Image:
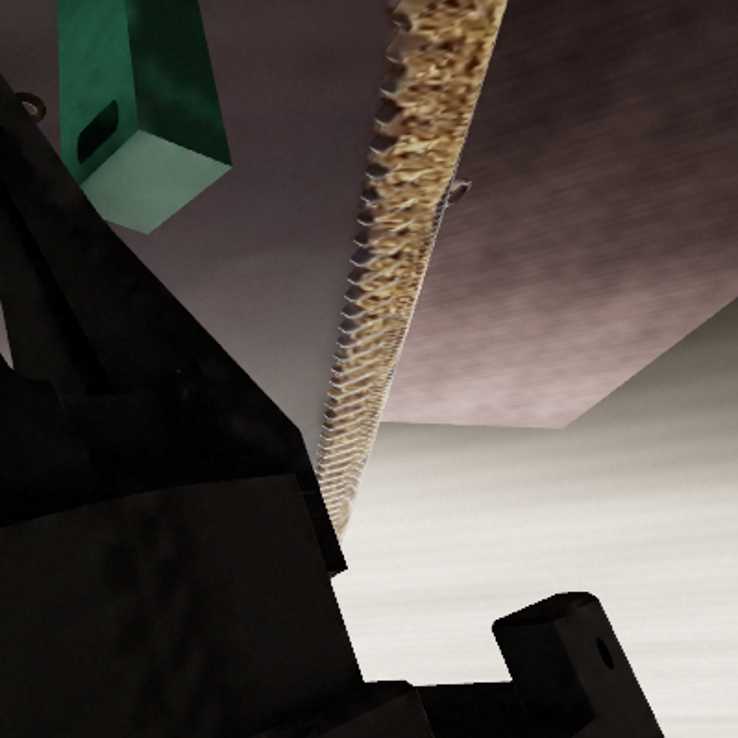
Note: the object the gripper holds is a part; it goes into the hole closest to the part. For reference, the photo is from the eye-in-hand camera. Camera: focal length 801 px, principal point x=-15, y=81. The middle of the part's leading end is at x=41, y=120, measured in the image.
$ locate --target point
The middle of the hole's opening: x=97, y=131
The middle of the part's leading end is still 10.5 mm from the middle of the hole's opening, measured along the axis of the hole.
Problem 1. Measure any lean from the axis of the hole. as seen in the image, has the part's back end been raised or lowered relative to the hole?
it's been raised.

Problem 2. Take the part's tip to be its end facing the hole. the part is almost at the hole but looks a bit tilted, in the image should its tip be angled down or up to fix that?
its tip should be angled up.

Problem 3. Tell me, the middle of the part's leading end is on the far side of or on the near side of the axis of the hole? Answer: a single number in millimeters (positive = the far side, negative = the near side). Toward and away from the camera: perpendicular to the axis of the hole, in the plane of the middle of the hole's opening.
2

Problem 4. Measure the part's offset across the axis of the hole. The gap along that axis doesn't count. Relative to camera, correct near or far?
Near
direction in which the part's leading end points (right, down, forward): [0.80, 0.50, 0.35]
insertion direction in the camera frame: [0.89, 0.35, 0.31]
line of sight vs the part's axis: 65 degrees
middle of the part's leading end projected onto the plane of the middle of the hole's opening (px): x=89, y=138
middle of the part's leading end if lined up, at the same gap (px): x=48, y=112
